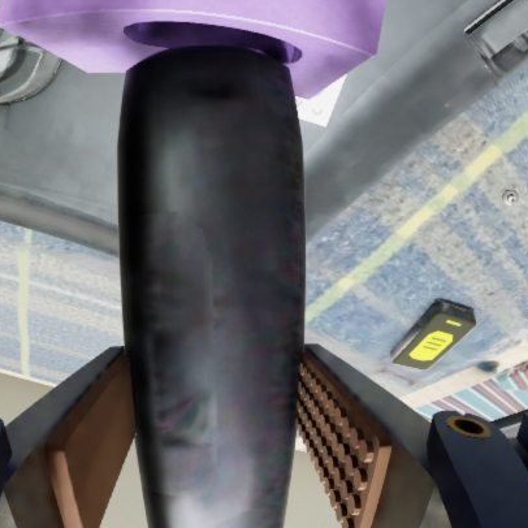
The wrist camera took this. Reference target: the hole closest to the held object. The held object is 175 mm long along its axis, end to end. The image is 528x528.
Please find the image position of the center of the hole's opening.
[212, 40]

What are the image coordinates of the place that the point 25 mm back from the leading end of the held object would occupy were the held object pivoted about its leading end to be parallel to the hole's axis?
[191, 144]

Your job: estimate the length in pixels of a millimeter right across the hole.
3.9

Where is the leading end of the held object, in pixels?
[207, 62]

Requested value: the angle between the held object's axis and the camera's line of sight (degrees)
57°

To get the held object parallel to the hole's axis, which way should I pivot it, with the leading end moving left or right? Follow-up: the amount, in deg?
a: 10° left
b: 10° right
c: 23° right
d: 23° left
b

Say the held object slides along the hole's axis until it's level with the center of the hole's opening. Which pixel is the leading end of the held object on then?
[211, 40]

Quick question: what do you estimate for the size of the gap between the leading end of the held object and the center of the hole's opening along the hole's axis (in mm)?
7 mm

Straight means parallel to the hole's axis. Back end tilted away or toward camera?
toward

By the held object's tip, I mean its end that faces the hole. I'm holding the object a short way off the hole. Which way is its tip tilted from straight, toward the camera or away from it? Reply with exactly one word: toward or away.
away

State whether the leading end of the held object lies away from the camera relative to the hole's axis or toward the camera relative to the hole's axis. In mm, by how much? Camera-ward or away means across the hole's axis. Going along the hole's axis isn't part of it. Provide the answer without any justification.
0 mm

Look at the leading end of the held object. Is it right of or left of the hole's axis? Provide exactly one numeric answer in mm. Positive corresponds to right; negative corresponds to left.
0
